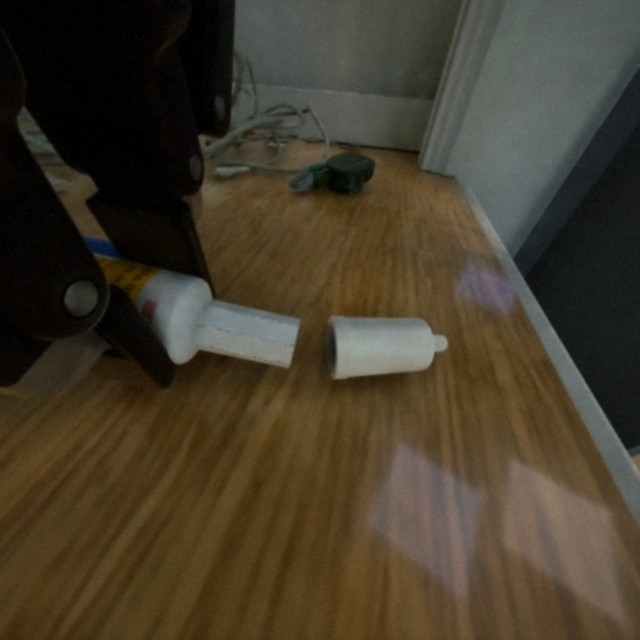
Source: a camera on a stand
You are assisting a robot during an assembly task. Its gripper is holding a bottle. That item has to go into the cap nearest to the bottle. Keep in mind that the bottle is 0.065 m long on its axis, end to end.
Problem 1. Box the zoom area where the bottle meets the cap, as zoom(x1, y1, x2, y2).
zoom(140, 140, 460, 460)
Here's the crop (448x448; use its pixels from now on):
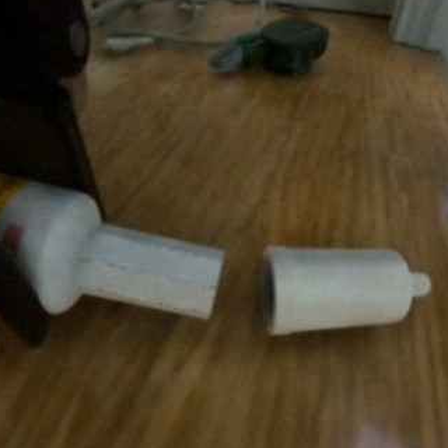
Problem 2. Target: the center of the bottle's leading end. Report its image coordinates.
[216, 285]
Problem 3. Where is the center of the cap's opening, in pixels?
[267, 290]
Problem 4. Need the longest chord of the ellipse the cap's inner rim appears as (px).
74
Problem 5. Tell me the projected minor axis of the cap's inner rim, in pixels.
12
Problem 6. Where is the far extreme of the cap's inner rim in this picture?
[262, 290]
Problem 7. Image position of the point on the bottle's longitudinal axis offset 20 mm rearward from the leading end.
[123, 264]
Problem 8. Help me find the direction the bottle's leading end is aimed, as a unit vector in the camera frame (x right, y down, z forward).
[0.97, 0.22, 0.08]
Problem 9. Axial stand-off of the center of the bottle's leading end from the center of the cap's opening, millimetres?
11.3 mm
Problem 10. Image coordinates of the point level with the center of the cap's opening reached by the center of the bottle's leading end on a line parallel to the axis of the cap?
[269, 283]
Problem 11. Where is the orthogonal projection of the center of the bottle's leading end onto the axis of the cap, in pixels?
[216, 292]
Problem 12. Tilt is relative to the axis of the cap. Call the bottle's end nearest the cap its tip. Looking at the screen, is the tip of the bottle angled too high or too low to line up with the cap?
Too low
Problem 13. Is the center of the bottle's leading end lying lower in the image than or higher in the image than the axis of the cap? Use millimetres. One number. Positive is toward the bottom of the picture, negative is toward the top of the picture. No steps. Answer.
-1.6
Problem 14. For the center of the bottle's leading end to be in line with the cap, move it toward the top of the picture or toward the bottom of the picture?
Down
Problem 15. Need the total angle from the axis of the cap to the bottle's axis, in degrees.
14
